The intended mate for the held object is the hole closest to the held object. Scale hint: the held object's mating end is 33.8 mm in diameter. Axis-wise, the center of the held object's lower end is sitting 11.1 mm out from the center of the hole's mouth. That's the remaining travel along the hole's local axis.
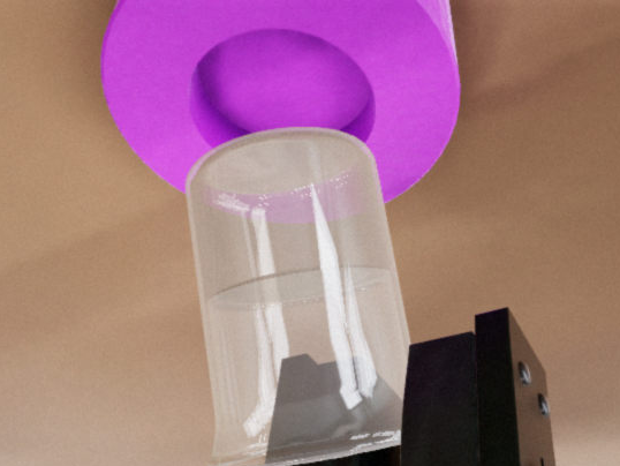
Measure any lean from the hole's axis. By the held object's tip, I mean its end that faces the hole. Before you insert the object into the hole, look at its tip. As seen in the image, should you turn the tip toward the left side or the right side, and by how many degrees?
The right side, 15 degrees
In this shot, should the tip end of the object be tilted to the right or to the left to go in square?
It should be tilted to the right.
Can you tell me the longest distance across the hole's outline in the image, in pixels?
189
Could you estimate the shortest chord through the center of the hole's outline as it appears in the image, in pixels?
147
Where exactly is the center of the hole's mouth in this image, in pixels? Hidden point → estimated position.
(282, 111)
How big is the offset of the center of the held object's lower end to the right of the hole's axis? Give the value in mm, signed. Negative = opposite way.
0.3
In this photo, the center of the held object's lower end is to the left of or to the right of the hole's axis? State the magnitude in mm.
0.3 mm right
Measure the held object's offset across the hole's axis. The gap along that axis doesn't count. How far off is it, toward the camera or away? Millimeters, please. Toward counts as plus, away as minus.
-1.8 mm
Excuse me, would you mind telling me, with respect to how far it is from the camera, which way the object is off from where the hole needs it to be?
Too far from the camera
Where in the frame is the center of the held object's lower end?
(278, 161)
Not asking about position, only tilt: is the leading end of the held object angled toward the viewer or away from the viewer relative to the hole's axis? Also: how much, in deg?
23° toward
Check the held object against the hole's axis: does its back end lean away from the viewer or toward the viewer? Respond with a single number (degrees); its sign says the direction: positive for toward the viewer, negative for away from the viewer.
-23
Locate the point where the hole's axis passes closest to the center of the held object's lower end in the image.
(277, 153)
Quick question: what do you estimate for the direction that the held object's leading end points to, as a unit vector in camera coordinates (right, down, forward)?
[-0.17, -0.97, 0.19]
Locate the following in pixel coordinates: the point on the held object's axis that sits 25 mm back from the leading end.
(301, 297)
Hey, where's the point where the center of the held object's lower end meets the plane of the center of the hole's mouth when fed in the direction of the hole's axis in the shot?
(283, 119)
